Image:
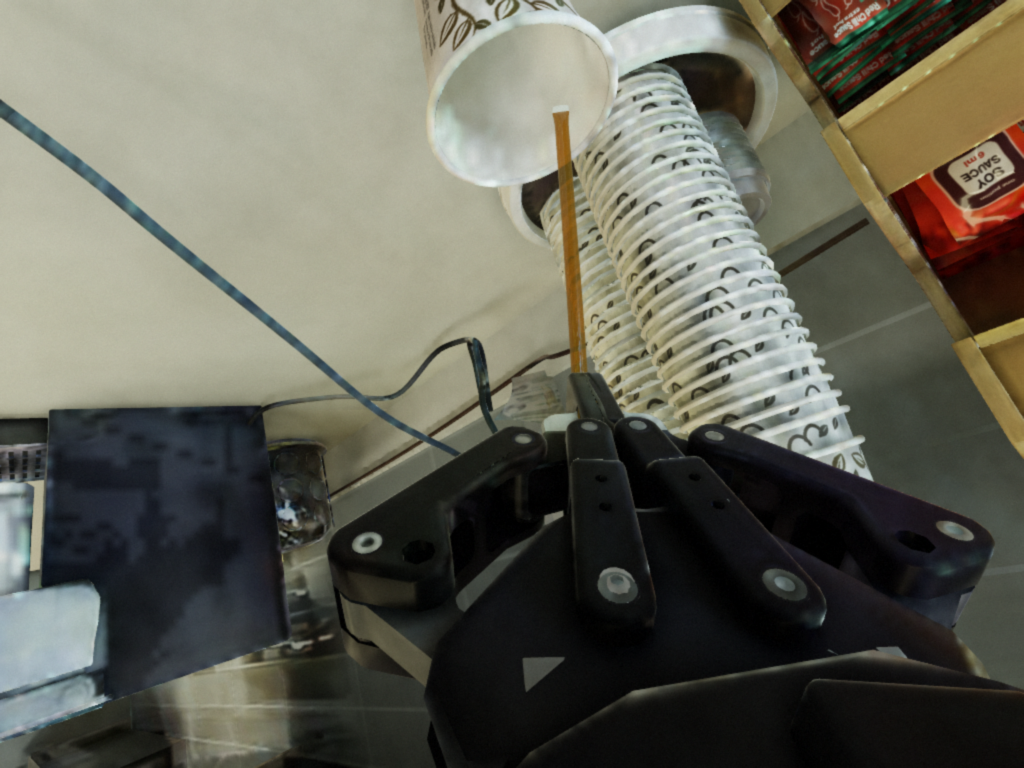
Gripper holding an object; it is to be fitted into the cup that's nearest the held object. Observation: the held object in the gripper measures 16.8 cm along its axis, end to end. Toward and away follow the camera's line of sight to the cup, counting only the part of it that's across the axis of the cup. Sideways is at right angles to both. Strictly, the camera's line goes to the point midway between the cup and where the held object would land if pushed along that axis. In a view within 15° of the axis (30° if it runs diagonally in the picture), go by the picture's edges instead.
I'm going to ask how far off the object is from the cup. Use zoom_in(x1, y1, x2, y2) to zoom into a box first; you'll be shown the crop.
zoom_in(370, 0, 850, 480)
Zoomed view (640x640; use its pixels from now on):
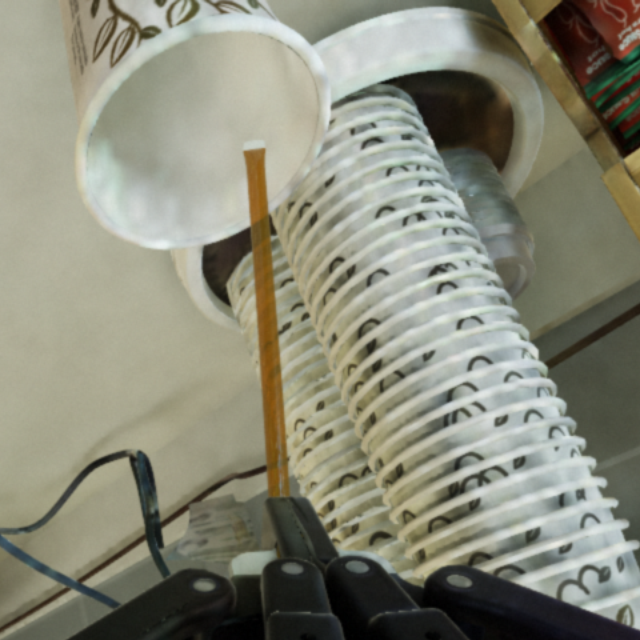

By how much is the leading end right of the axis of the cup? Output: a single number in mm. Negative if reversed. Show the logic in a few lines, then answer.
Leading end at (253, 140), cup at (205, 156)
Gap along the axis ≈ 3.8 mm
Pushed straight in, it lands at (250, 131)
Its miss has a component of 51.0 px right
Scale that way ≈ 3.08 px/mm
Offset = 51.0 / 3.08 = 16.6 mm
Answer: +16.6

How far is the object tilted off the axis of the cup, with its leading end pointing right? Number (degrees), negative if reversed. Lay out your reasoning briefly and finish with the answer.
Leading end at (253, 140)
50 mm back along its center line: (262, 268)
If it were straight, that would be at (302, 260)
The difference has a component of 40.7 px left
At about 3.34 px/mm, that's 40.7 / 3.34 = 12.2 mm
Its back end leans asin(12.2 / 50) = 14° that way, so its leading end points right
Answer: +14
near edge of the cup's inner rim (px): (159, 53)
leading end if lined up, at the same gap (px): (208, 165)
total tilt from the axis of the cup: 15°
